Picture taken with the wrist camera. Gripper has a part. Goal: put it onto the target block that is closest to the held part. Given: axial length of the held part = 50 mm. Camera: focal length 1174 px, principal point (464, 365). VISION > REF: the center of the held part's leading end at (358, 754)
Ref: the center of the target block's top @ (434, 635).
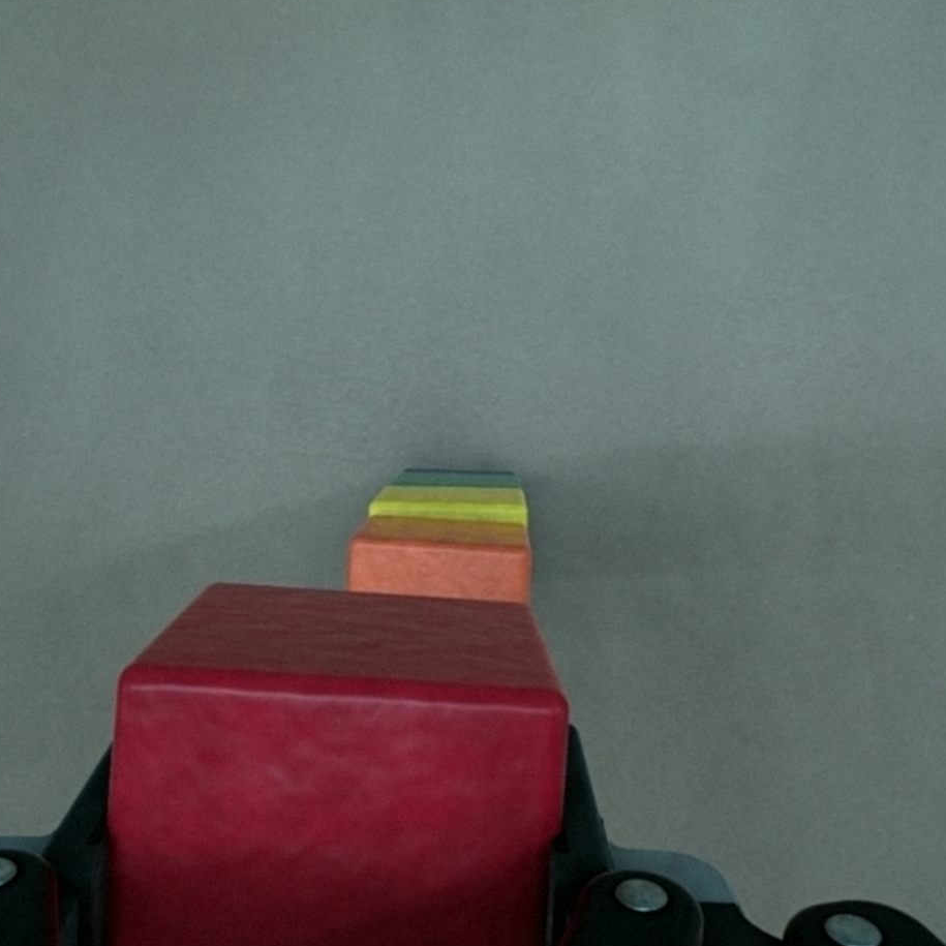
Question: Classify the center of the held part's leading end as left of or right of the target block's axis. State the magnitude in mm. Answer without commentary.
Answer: Left, 3 mm
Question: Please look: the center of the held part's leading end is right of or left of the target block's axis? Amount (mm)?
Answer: Left, 3 mm
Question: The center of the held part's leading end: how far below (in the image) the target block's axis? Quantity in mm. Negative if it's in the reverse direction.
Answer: -17
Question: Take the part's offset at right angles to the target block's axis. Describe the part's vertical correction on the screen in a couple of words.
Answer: Move it down
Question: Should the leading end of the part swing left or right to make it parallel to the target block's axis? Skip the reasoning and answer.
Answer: Right
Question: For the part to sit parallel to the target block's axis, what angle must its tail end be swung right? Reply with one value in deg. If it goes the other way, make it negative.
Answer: -3.0
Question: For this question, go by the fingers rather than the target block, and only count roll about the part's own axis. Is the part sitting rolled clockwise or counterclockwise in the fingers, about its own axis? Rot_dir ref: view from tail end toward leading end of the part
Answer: Clockwise
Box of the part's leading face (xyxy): [183, 579, 533, 927]
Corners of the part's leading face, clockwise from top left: (207, 579), (533, 601), (509, 927), (183, 908)
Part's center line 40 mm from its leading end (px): (335, 872)
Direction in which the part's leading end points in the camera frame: [-0.02, -0.01, 1.00]
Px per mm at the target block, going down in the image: 3.7
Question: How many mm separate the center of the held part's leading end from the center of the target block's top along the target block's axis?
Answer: Can't tell exactly when looking along the axis: about 133 to 167 mm. A side view would settle it.
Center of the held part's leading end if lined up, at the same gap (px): (381, 866)
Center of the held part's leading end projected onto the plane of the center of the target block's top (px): (422, 574)
